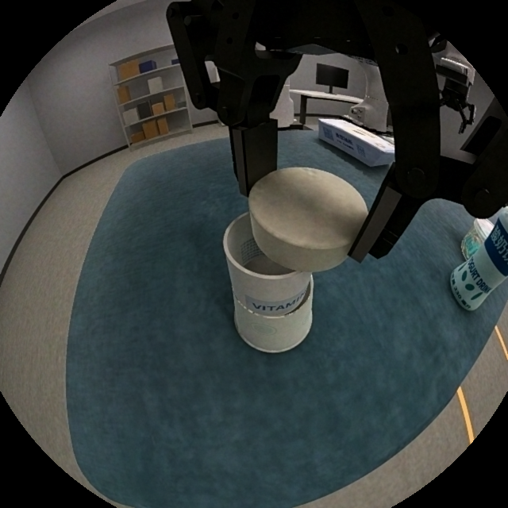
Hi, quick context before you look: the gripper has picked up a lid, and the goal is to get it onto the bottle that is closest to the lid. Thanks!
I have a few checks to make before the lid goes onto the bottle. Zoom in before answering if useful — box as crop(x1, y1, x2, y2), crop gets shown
crop(170, 100, 440, 370)
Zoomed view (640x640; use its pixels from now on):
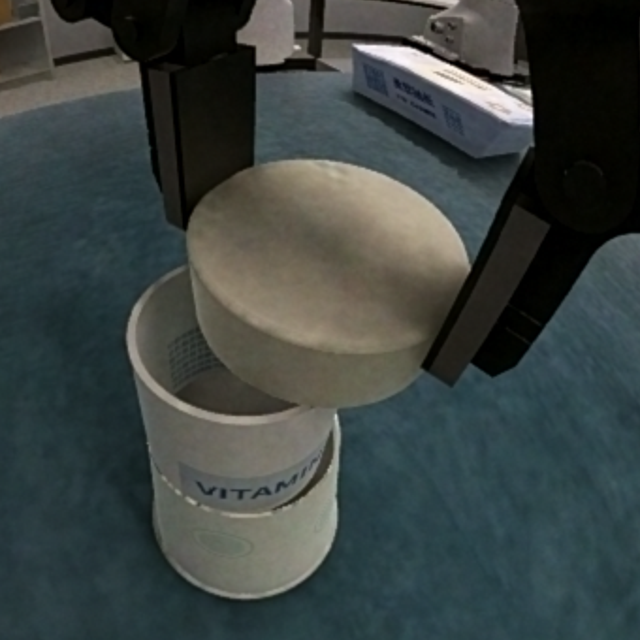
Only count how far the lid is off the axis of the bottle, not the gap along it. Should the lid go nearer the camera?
Yes
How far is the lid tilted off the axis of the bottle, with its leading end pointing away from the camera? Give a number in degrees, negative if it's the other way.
4
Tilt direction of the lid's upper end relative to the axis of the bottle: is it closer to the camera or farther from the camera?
Closer
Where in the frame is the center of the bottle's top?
(242, 325)
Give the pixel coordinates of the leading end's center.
(319, 300)
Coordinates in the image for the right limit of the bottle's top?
(357, 341)
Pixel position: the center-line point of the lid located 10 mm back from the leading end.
(326, 266)
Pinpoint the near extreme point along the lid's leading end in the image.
(312, 407)
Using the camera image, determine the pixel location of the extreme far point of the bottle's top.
(256, 255)
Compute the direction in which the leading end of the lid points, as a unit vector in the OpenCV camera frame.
[0.05, 0.57, 0.82]
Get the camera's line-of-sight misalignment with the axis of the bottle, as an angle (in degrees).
44
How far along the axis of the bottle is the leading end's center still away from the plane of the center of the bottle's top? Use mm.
3.0 mm
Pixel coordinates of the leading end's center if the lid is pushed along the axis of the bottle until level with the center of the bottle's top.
(317, 310)
